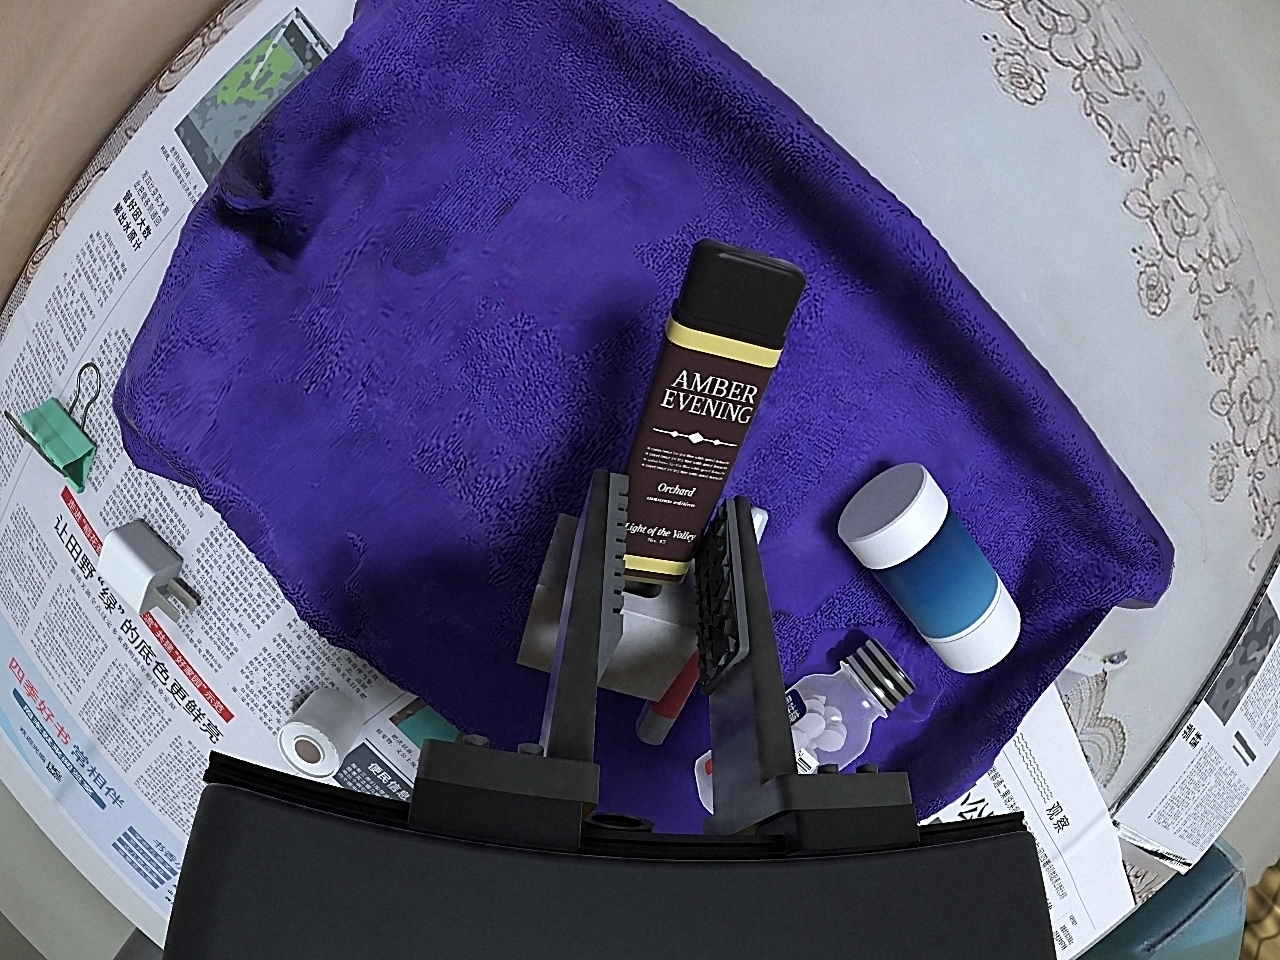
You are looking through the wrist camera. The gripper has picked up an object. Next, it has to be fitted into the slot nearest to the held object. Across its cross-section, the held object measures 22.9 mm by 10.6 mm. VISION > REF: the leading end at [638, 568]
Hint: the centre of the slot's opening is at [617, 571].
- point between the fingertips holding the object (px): [659, 518]
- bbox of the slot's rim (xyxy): [570, 545, 663, 597]
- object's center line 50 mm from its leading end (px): [701, 398]
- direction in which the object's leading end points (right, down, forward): [-0.26, 0.78, 0.57]
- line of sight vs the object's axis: 48 deg
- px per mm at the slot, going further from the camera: 3.0
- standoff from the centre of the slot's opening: 2.1 mm
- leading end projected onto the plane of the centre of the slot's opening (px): [636, 573]

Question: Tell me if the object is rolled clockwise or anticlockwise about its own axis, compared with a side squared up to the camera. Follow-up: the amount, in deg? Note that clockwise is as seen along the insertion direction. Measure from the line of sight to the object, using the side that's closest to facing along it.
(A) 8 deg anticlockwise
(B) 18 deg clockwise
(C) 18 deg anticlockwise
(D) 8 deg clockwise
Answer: C

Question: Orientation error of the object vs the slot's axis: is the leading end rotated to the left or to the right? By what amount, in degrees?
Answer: right, 3 deg

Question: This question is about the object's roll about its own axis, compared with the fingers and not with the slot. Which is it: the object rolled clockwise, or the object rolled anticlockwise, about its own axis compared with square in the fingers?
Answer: anticlockwise

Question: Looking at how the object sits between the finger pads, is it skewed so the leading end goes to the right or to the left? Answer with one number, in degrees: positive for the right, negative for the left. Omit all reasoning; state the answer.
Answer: -1

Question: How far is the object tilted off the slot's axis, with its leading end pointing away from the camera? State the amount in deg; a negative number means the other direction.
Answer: -6

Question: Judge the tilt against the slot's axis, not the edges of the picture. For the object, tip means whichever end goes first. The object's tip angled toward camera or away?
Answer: toward

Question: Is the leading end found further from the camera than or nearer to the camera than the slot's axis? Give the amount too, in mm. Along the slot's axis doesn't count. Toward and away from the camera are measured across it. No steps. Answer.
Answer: further, 1.8 mm

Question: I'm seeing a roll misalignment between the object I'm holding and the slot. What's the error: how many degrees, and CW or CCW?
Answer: 10° CCW

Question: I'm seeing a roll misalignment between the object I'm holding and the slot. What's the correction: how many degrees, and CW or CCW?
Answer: 10° CW
